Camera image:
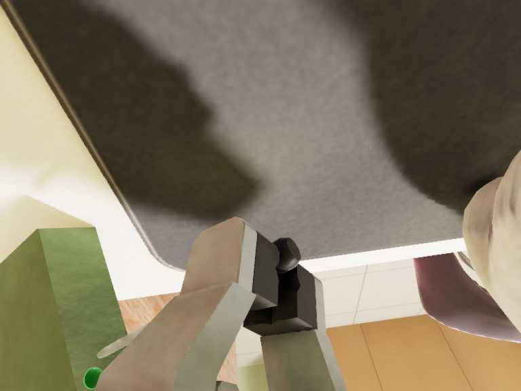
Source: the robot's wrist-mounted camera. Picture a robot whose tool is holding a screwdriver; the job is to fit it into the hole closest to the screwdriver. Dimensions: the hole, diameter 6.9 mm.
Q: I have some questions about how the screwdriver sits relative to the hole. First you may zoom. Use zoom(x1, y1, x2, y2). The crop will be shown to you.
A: zoom(40, 291, 140, 391)
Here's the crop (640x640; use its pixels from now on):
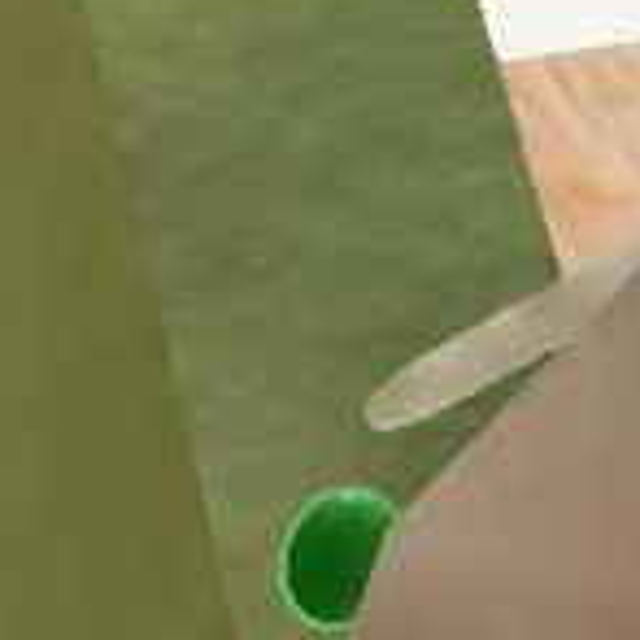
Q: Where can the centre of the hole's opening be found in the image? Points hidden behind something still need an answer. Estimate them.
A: (344, 556)
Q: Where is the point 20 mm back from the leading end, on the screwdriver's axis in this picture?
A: (590, 296)
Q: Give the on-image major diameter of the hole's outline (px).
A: 135 px
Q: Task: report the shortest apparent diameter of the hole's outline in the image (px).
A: 109 px
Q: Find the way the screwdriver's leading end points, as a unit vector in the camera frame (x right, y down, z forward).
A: [-0.79, 0.51, 0.34]
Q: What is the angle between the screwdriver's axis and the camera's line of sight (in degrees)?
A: 33.7°
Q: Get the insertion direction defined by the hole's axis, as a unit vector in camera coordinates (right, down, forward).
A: [-0.77, 0.51, 0.37]
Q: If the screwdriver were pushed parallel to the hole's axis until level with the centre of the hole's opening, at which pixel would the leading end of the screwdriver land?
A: (279, 466)
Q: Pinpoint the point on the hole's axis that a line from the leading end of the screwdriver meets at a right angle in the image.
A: (434, 511)
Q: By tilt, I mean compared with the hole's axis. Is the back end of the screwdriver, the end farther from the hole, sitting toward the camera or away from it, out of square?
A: Away from it
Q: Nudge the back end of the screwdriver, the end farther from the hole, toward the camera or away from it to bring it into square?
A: Toward the camera
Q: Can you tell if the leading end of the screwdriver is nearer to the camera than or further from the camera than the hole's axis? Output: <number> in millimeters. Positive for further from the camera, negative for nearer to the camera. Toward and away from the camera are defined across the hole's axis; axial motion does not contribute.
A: -2
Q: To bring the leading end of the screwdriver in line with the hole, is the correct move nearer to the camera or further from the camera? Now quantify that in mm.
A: further, 2 mm
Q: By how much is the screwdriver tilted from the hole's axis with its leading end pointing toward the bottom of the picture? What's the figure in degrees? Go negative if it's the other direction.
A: +0.3
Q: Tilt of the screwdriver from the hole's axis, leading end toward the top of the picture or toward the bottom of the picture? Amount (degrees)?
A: down, 0.3°
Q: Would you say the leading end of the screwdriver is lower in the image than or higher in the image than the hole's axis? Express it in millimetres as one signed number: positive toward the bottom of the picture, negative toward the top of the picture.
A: -6
